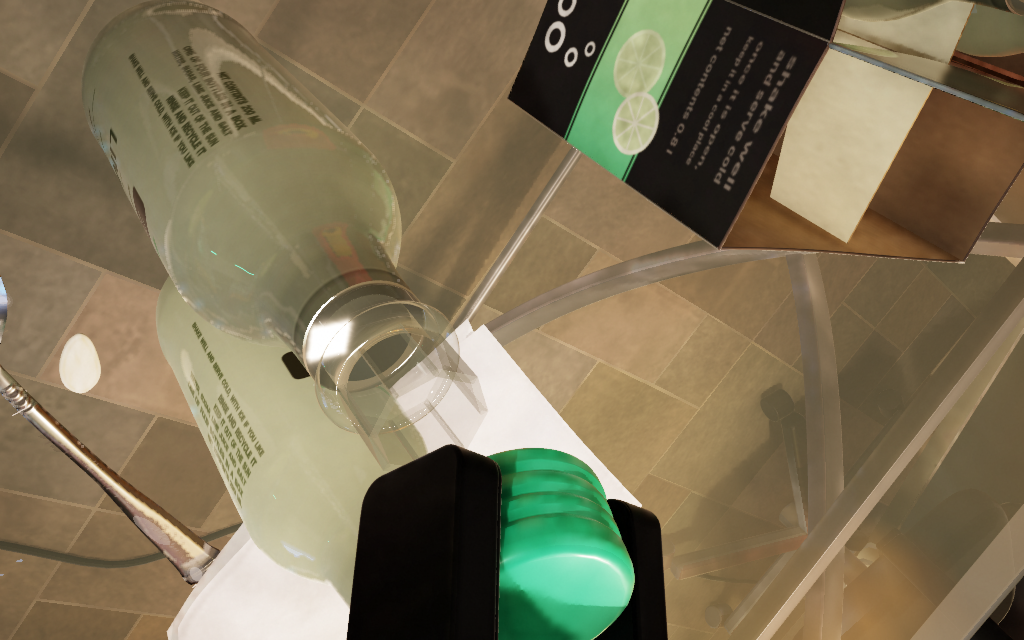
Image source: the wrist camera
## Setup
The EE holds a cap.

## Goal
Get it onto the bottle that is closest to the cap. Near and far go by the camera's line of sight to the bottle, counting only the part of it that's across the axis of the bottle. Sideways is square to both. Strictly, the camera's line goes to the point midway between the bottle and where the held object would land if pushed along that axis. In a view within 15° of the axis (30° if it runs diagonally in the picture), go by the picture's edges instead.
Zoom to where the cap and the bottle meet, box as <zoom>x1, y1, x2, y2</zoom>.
<zoom>260, 220, 680, 640</zoom>
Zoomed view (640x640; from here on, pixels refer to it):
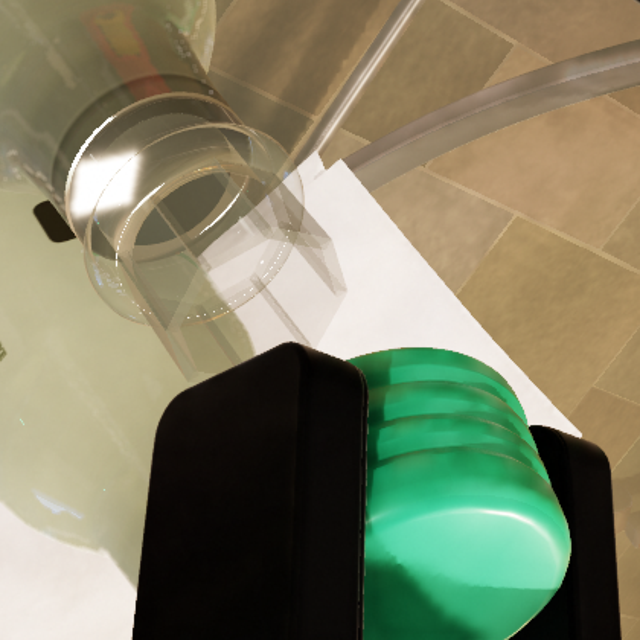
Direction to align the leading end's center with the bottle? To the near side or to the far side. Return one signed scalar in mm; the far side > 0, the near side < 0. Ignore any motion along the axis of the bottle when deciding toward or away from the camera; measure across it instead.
0.3
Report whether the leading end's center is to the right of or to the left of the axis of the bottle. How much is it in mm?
1.7 mm right
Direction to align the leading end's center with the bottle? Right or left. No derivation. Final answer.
left
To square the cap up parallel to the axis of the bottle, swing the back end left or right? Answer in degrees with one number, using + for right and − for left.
16
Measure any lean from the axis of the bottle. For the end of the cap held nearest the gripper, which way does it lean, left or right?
left
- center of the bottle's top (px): x=259, y=310
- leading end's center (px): x=381, y=441
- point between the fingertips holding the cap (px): x=378, y=429
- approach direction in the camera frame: [-0.50, -0.50, 0.71]
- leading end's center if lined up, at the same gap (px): x=369, y=454
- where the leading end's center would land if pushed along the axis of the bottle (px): x=271, y=298
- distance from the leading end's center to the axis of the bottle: 1.7 mm
